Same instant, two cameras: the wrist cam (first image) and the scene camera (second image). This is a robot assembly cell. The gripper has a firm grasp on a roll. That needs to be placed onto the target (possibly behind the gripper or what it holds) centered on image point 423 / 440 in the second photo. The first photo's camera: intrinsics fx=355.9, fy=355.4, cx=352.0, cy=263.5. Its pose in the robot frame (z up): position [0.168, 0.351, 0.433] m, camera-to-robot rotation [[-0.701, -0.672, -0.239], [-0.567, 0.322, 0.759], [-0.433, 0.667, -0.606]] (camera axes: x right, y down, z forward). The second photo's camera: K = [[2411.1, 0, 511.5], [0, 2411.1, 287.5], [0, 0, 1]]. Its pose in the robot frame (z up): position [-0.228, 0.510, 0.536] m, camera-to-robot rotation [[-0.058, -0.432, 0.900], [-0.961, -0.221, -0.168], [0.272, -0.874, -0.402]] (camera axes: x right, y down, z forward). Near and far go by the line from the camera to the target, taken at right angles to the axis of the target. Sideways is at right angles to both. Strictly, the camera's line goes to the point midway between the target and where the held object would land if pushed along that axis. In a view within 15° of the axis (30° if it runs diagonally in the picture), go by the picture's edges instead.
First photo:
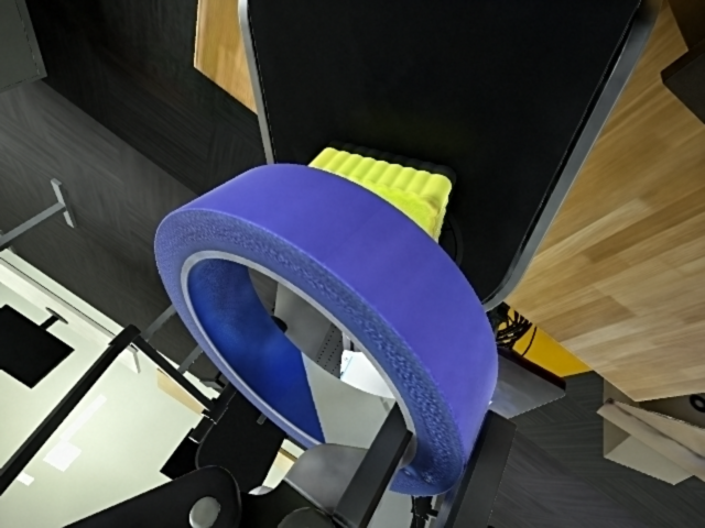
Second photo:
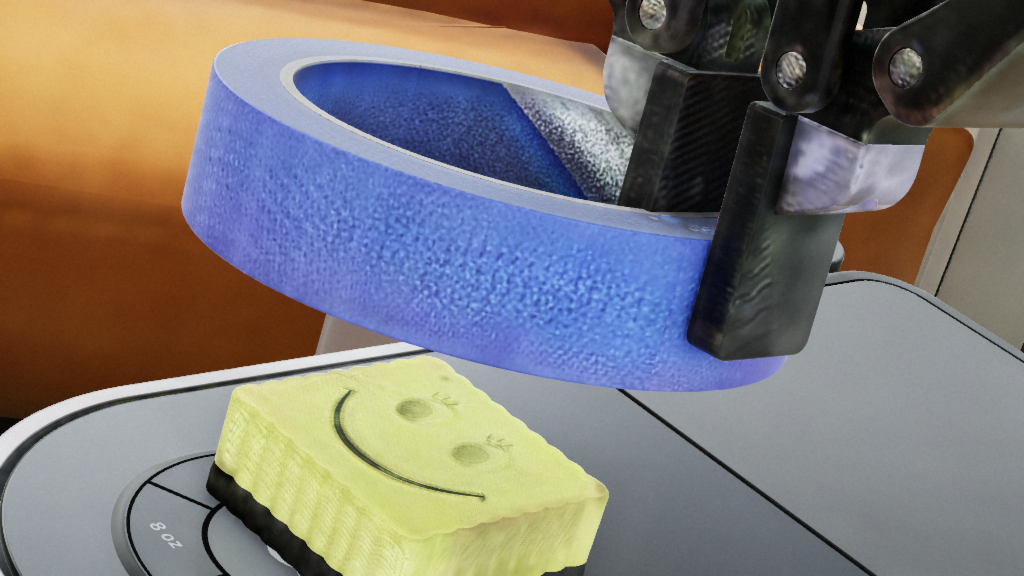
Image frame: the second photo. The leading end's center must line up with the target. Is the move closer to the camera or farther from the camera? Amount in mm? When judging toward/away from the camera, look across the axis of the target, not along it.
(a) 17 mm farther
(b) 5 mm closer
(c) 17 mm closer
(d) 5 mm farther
d

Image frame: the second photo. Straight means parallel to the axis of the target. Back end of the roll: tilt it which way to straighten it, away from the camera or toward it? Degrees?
Toward the camera, 8°

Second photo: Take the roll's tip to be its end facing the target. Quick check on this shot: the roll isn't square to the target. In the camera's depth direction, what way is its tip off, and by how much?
Toward the camera, 8°

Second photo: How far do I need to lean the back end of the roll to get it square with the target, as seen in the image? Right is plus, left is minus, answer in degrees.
2°

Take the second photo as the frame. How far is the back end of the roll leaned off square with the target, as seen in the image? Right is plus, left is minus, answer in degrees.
-2°
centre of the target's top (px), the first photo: (366, 236)
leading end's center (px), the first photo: (334, 315)
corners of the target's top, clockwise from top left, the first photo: (302, 163), (443, 201), (421, 298), (314, 260)
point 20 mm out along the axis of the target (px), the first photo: (343, 271)
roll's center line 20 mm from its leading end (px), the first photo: (294, 360)
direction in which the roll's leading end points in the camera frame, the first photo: [0.54, -0.56, 0.63]
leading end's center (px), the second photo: (487, 271)
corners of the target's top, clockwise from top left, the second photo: (222, 385), (434, 350), (621, 494), (409, 545)
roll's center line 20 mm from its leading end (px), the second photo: (517, 156)
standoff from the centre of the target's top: 36 mm
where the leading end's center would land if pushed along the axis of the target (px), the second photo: (430, 457)
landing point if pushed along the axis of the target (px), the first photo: (377, 244)
